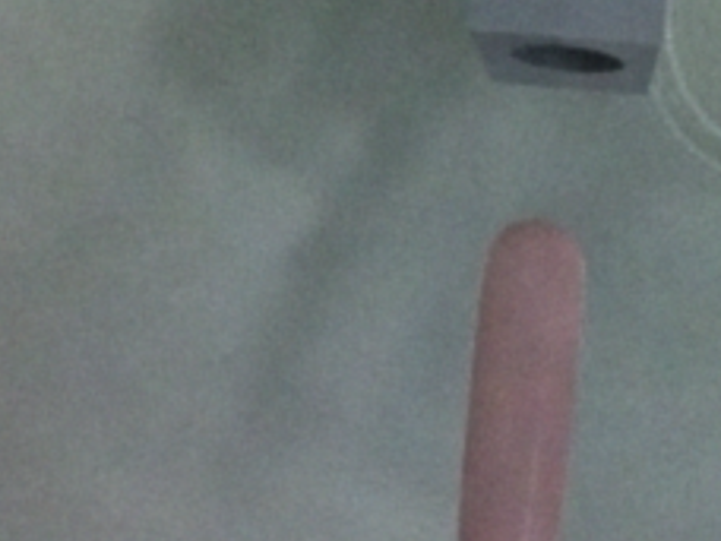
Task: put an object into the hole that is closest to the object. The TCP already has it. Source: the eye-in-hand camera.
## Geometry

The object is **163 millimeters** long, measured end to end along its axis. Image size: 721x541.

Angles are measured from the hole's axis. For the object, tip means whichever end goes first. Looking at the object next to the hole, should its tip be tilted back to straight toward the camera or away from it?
Its tip should be tilted back toward the camera.

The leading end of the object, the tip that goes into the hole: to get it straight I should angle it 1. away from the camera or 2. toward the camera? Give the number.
2

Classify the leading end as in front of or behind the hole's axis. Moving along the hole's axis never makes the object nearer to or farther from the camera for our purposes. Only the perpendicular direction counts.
behind

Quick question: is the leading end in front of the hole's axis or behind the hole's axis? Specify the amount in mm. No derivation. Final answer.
6 mm behind

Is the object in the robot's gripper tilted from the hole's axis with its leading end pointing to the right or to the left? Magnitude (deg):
0.2 degrees left

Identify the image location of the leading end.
(538, 220)

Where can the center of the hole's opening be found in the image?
(567, 59)

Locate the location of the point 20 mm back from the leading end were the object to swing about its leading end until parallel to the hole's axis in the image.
(525, 356)

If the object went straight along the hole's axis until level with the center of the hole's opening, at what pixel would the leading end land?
(554, 69)
